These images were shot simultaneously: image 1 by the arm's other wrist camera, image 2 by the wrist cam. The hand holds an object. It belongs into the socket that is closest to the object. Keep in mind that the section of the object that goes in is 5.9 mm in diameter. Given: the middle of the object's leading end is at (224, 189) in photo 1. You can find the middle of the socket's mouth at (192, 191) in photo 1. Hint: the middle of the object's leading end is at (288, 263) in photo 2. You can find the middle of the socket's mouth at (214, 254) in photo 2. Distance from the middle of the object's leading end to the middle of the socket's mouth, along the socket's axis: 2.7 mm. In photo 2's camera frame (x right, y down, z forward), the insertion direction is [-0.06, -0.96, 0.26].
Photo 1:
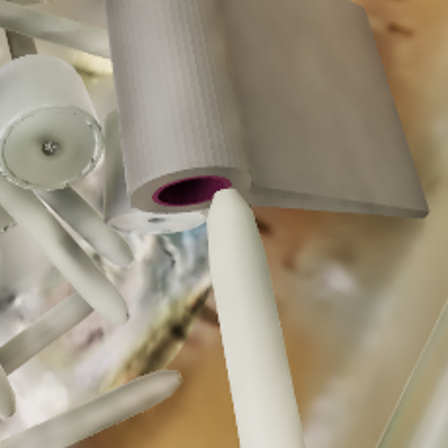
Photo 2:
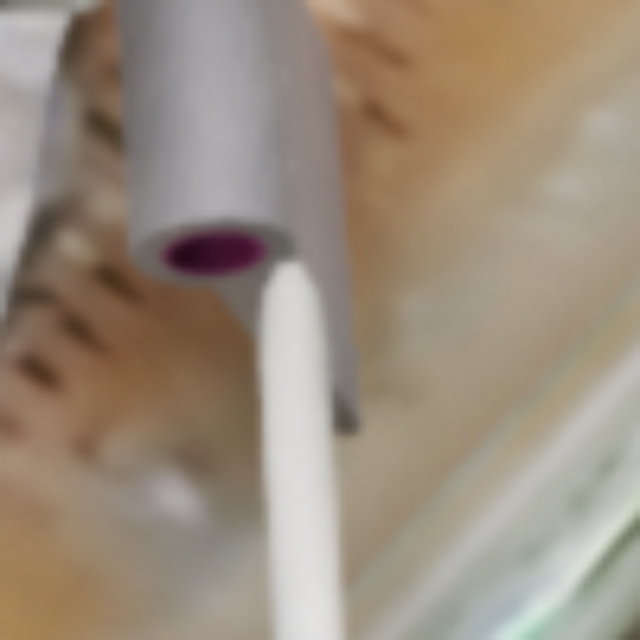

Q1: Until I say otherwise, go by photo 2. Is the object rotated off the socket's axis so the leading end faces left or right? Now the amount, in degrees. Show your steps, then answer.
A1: Leading end at (288, 263)
30 mm back along its center line: (307, 600)
If it were straight, that would be at (313, 597)
The difference has a component of 6.3 px left
At about 12.04 px/mm, that's 6.3 / 12.04 = 0.5 mm
Its tail end leans asin(0.5 / 30) = 1° that way, so its leading end points right
Answer: 1° right
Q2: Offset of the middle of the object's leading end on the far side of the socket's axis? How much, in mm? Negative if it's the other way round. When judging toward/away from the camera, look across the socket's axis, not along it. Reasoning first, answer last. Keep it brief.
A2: Photo 2: leading end at (288, 263), socket at (214, 254)
Photo 1: leading end at (224, 189), socket at (192, 191)
Let g be the gap along the axis, d the offset away from photo 2's camera, and s the offset to the right in photo 2
s ≈ 6.4 mm
In photo 2 it looks 1.2 mm out along the axis: 0.92 g + 0.4 d - 0.01 s = 1.2
In photo 1 it looks 3.4 mm across the axis (right is positive): 0.57 d + 0.82 s = 3.4
Solving: g = 2.8 mm, d = -3.2 mm
Answer: -3.2
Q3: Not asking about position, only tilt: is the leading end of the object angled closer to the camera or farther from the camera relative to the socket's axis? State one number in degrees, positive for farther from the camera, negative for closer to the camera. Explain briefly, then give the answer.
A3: If it were straight, the object would be seen about 67° from end-on
It's seen about 68° from end-on
Its tail end leans 68 - 67 = 1° farther from the camera, so its leading end points closer to the camera
Answer: -1
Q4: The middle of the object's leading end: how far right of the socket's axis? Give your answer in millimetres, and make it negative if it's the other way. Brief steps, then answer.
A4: Leading end at (288, 263), socket at (214, 254)
Gap along the axis ≈ 2.7 mm
Pushed straight in, it lands at (286, 234)
Its miss has a component of 73.5 px right
Scale that way ≈ 11.56 px/mm
Offset = 73.5 / 11.56 = 6.4 mm
Answer: 6.4
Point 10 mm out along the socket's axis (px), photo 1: (206, 275)
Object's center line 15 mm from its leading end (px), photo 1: (251, 329)
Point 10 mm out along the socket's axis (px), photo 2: (221, 361)
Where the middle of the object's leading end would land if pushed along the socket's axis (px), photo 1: (220, 166)
